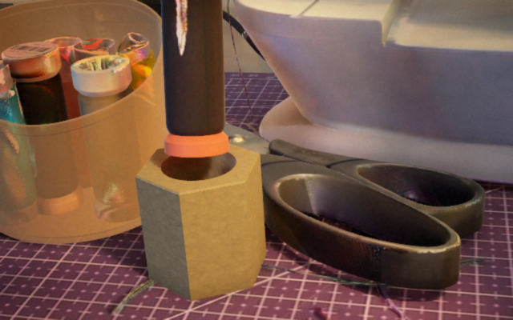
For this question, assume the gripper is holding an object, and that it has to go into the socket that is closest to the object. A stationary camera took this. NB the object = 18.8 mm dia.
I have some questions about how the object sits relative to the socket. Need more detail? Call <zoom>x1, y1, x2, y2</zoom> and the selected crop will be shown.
<zoom>90, 0, 350, 260</zoom>
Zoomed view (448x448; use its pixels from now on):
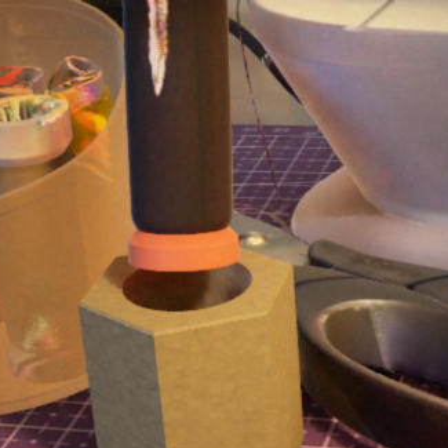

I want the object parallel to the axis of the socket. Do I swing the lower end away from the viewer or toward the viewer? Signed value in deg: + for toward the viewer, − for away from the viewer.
-13

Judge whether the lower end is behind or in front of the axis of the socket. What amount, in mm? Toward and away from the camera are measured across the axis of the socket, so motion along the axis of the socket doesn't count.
0 mm

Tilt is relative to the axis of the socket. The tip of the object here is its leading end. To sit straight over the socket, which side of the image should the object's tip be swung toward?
Right

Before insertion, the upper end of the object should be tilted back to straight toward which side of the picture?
Left

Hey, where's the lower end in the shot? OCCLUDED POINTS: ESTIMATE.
[184, 261]

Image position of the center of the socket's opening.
[187, 282]

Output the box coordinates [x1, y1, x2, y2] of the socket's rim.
[122, 255, 251, 311]

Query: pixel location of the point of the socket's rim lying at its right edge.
[251, 276]

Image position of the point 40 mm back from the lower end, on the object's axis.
[175, 22]

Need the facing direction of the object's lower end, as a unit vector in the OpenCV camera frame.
[0.02, 0.98, 0.19]

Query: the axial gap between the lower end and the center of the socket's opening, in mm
4 mm

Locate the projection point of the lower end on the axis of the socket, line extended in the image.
[185, 262]

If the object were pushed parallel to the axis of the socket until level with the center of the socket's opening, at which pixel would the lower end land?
[186, 281]
